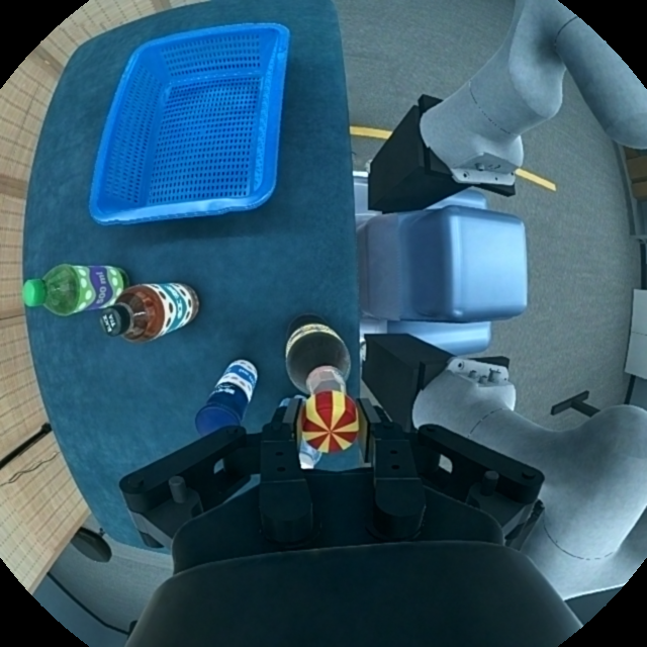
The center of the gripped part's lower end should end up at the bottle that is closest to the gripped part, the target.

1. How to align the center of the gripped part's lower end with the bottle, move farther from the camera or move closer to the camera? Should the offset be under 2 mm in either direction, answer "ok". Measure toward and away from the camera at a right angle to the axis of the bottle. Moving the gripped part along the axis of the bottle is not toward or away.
farther
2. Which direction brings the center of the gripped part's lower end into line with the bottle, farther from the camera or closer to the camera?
farther
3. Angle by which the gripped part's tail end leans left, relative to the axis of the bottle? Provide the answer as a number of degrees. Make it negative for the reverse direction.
7
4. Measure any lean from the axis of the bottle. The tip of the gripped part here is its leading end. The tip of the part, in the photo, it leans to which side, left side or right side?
right
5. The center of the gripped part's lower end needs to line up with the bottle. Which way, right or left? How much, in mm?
3.9 mm right
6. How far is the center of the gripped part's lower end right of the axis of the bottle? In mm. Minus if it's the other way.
-3.9
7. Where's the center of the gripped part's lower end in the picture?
(329,414)
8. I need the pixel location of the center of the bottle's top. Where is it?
(329,394)
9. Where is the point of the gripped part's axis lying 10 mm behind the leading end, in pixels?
(329,423)
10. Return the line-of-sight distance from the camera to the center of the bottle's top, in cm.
19.7 cm
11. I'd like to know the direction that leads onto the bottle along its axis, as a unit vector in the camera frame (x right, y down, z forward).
[-0.12, -0.15, 0.98]
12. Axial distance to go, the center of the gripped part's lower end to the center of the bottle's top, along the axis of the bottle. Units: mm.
38.9 mm
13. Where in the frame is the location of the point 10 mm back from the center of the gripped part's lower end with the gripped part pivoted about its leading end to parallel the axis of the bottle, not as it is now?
(332,423)
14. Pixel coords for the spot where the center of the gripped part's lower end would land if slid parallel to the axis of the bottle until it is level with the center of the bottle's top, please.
(321,389)
